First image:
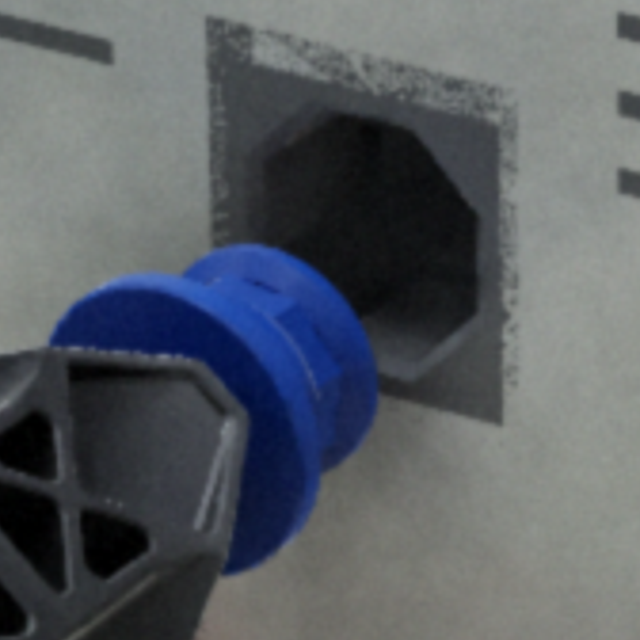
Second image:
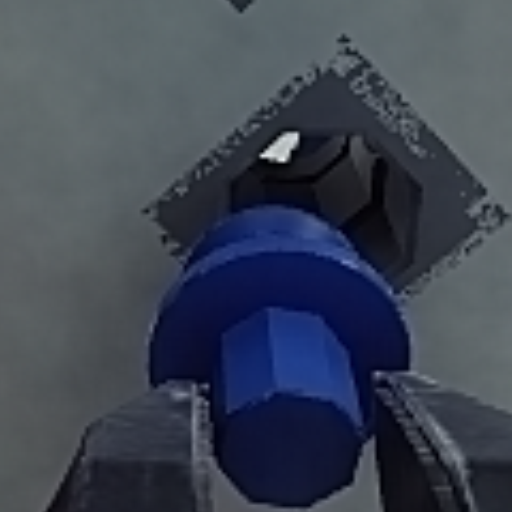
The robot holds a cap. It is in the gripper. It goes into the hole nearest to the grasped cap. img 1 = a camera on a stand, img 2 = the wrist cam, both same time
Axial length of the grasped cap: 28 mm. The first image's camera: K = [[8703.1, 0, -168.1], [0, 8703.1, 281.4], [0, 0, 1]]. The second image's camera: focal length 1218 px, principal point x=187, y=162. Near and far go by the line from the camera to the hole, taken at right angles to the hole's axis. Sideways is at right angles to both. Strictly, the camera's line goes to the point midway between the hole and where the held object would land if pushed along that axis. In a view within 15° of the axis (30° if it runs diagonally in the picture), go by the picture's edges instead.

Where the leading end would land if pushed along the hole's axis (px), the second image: x=263, y=248
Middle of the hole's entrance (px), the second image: x=318, y=221
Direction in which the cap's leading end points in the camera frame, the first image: [0.59, -0.39, 0.71]
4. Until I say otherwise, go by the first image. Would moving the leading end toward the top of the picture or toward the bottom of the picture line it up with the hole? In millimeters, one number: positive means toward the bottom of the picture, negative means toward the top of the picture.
-3.8
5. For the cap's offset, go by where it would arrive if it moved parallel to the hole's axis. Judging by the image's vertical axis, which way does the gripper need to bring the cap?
Up
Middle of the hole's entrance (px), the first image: x=363, y=238
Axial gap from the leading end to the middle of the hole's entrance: 7.6 mm
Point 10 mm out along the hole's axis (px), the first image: x=286, y=287
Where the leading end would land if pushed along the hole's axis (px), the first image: x=347, y=310
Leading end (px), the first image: x=289, y=347
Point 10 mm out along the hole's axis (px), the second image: x=329, y=263
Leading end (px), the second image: x=269, y=280
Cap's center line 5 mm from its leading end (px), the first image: x=251, y=374
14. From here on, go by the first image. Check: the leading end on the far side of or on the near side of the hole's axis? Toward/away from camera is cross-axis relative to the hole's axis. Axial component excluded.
Far side
